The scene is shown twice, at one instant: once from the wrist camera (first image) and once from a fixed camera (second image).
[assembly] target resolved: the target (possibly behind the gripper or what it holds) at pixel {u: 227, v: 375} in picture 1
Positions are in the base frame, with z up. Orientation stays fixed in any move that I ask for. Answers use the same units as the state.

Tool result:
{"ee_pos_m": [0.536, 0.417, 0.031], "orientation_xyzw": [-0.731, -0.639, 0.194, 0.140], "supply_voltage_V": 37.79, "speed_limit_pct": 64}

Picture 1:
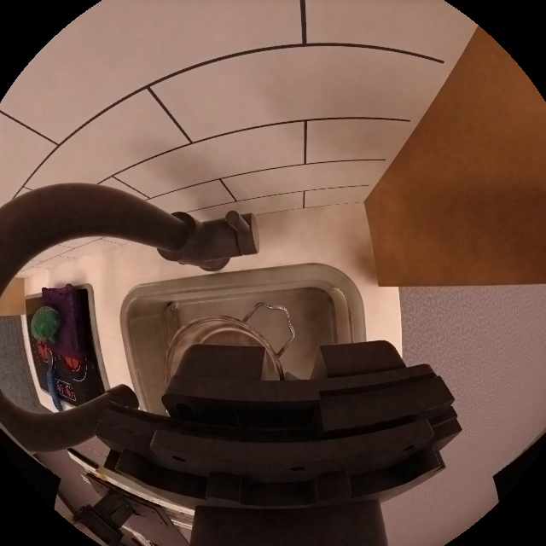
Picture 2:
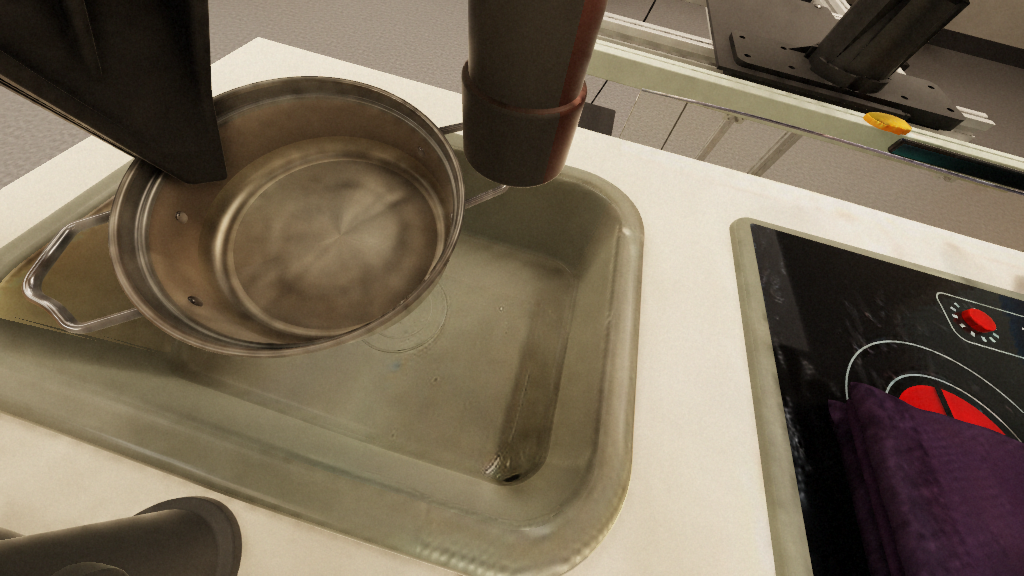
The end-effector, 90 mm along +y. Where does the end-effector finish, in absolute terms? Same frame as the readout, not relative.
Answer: [0.536, 0.507, 0.031]

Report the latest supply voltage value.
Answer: 37.79 V
